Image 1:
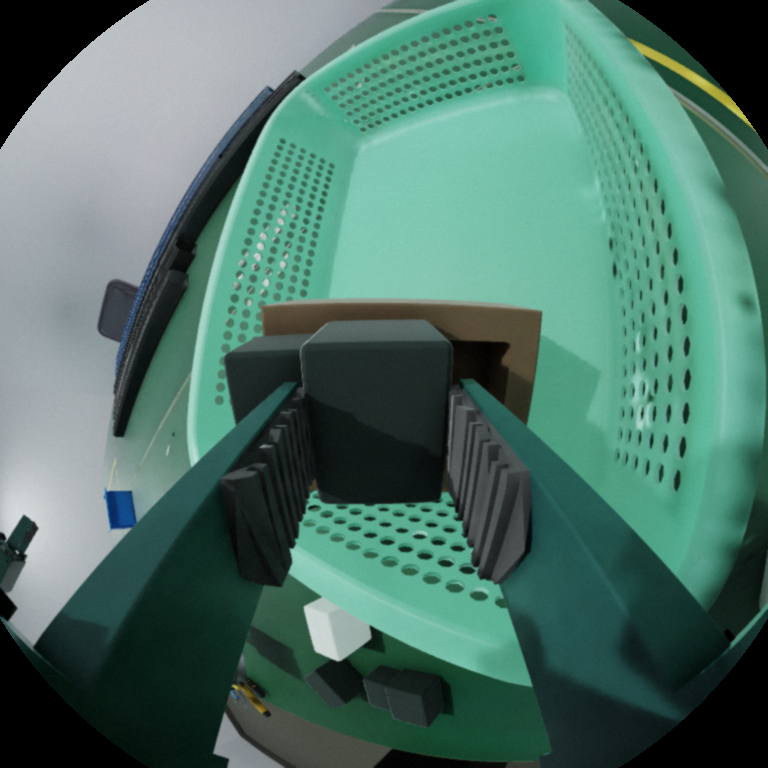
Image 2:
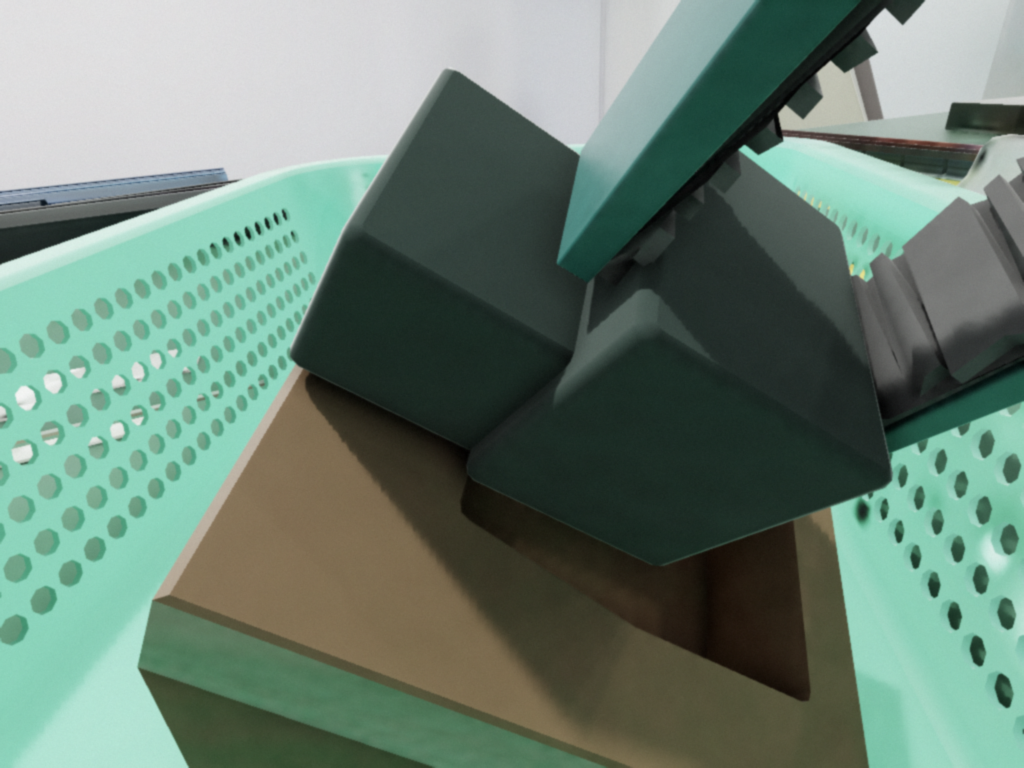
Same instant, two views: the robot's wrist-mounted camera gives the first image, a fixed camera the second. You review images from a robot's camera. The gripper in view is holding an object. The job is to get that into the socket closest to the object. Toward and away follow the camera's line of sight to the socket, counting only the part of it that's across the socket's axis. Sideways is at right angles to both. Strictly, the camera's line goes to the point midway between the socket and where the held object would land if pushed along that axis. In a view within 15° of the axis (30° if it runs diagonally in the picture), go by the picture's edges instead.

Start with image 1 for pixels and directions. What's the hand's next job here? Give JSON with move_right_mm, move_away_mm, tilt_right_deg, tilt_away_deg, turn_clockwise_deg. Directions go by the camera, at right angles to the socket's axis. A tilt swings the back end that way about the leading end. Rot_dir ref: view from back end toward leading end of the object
{"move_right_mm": 30.2, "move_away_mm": 7.0, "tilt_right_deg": -1, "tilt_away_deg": -2, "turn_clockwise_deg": 1}
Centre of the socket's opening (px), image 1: (423, 404)
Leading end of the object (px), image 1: (340, 384)
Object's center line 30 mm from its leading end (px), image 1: (328, 421)
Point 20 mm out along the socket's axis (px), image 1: (430, 427)
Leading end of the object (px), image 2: (517, 365)
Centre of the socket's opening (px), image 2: (656, 487)
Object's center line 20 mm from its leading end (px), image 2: (591, 294)
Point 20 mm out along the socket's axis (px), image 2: (749, 435)
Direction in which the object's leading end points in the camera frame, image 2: [-0.50, 0.46, 0.74]
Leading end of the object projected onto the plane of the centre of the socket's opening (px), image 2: (513, 369)
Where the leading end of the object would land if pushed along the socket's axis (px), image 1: (341, 383)
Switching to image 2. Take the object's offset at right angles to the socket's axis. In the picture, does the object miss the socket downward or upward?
It misses upward in the picture.
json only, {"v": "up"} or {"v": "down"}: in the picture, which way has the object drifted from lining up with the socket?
{"v": "up"}
